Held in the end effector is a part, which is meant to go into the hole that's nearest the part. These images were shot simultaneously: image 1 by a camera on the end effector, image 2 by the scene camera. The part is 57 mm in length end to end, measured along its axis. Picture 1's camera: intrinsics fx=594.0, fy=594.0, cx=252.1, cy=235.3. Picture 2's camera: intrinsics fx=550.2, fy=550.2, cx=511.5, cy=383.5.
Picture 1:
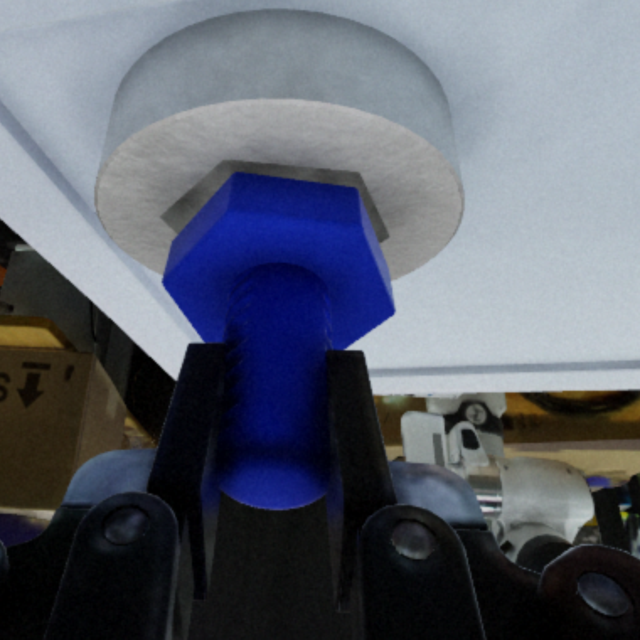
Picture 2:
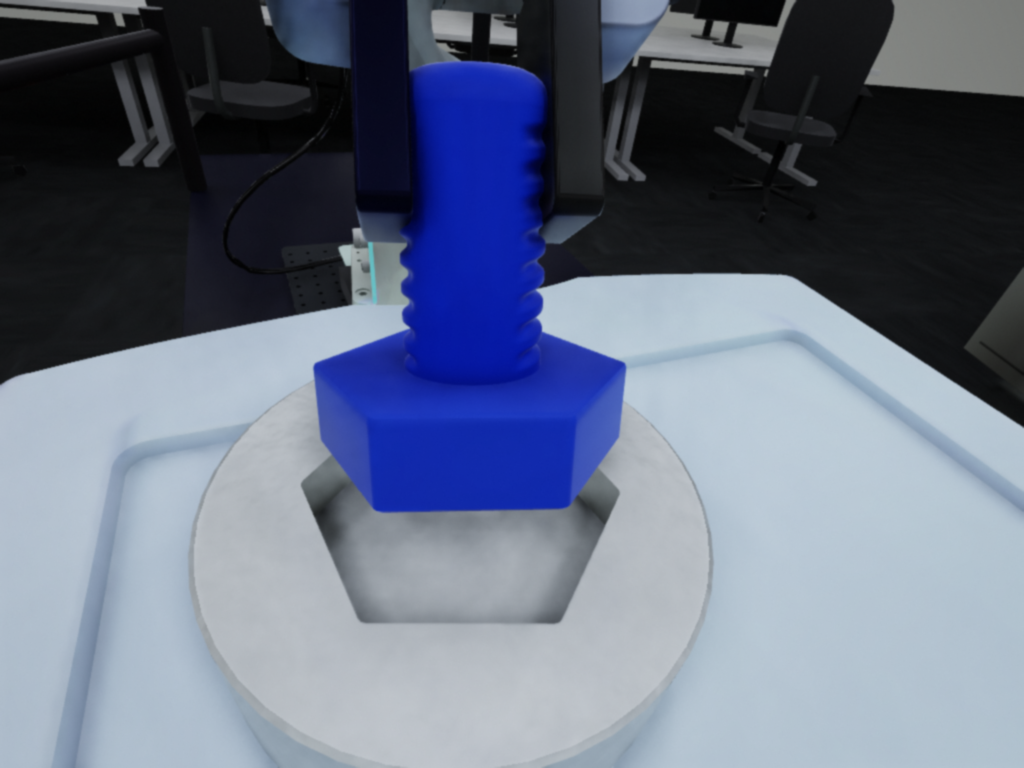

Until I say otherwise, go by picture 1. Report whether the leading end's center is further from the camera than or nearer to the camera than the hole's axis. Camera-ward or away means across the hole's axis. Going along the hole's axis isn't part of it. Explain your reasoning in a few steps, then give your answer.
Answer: Picture 1: leading end at (280, 255), hole at (276, 227)
Picture 2: leading end at (472, 439), hole at (464, 487)
Let g be the gap along the axis, d the offset away from picture 1's camera, and s the offset to the right in picture 1
s ≈ 1.3 mm
In picture 1 it looks 6.7 mm out along the axis: 0.85 g + 0.52 d = 6.7
In picture 2 it looks 8.4 mm out along the axis: 0.65 g - 0.75 d + 0.12 s = 8.4
Solving: g = 9.5 mm, d = -2.7 mm
=> Nearer

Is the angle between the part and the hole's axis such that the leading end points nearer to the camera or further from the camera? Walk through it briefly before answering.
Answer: If it were straight, the part would be seen about 61° from end-on
It's seen about 43° from end-on
Its back end leans 61 - 43 = 18° nearer to the camera, so its leading end points further from the camera
=> Further

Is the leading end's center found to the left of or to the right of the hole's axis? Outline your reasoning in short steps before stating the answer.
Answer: Leading end at (280, 255), hole at (276, 227)
Gap along the axis ≈ 9.5 mm
Pushed straight in, it lands at (281, 221)
Its miss has a component of 5.1 px to the right
Scale that way ≈ 4.04 px/mm
Offset = 5.1 / 4.04 = 1.3 mm
=> Right

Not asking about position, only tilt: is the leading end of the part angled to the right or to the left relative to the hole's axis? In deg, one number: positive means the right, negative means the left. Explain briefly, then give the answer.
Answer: Leading end at (280, 255)
50 mm back along its center line: (272, 450)
If it were straight, that would be at (275, 481)
The difference has a component of 4.3 px to the left
At about 5.44 px/mm, that's 4.3 / 5.44 = 0.8 mm
Its back end leans asin(0.8 / 50) = 1° that way, so its leading end points to the right
=> +1

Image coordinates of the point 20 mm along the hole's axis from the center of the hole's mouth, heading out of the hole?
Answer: (274, 300)

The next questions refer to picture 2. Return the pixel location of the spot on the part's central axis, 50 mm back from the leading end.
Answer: (471, 125)

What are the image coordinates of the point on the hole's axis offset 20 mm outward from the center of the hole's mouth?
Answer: (470, 404)

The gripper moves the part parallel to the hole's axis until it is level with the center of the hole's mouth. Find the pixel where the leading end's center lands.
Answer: (470, 475)
